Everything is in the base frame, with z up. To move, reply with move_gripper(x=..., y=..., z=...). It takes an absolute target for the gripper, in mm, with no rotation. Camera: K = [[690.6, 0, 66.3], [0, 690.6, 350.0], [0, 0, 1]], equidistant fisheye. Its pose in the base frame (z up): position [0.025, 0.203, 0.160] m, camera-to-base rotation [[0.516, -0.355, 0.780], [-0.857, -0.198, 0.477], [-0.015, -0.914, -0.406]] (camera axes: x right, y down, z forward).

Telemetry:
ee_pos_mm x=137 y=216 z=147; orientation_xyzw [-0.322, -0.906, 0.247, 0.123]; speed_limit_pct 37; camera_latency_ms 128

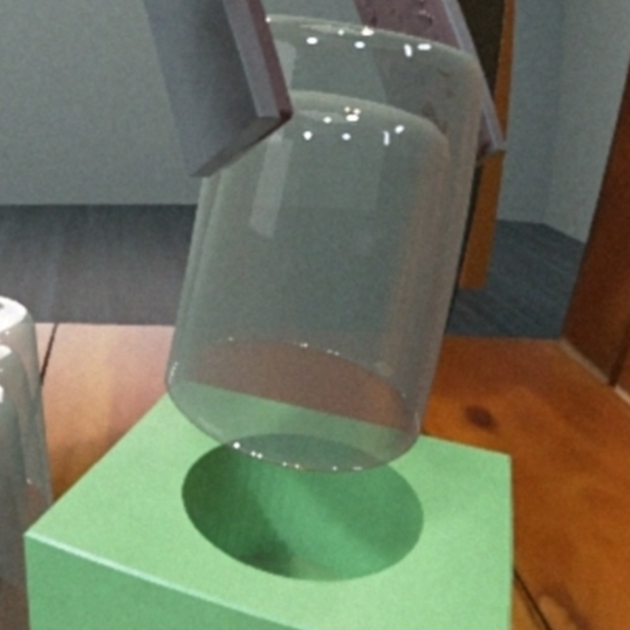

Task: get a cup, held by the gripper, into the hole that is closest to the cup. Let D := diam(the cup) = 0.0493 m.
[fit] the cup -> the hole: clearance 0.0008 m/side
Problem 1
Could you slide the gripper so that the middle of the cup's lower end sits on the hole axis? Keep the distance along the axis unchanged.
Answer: move_gripper(x=140, y=211, z=147)
